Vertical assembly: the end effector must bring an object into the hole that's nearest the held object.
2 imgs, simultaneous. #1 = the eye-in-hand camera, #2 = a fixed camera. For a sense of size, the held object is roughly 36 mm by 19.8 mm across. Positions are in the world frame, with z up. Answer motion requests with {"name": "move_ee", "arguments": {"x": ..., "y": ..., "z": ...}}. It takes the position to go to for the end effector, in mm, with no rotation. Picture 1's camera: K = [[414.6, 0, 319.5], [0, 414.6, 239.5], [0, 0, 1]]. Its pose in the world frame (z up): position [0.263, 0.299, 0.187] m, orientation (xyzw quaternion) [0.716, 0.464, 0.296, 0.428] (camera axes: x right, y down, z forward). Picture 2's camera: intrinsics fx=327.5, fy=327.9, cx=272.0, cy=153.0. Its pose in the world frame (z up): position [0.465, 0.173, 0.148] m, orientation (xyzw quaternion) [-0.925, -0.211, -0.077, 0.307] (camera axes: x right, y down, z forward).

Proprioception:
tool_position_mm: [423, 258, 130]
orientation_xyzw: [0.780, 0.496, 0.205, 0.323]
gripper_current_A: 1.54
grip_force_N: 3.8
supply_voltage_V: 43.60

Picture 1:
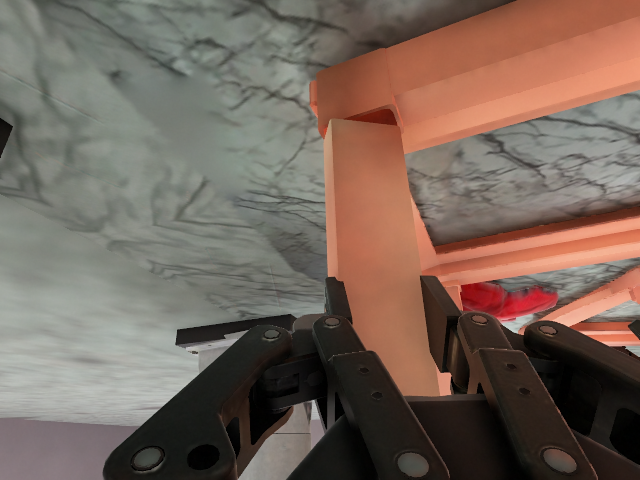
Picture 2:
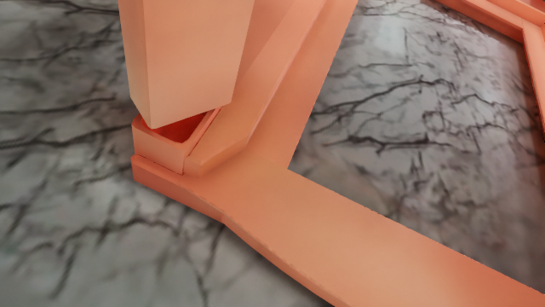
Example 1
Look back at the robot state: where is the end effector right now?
[423, 258, 130]
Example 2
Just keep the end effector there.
{"name": "move_ee", "arguments": {"x": 423, "y": 258, "z": 130}}
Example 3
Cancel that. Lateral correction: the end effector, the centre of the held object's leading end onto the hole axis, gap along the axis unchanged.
{"name": "move_ee", "arguments": {"x": 424, "y": 258, "z": 130}}
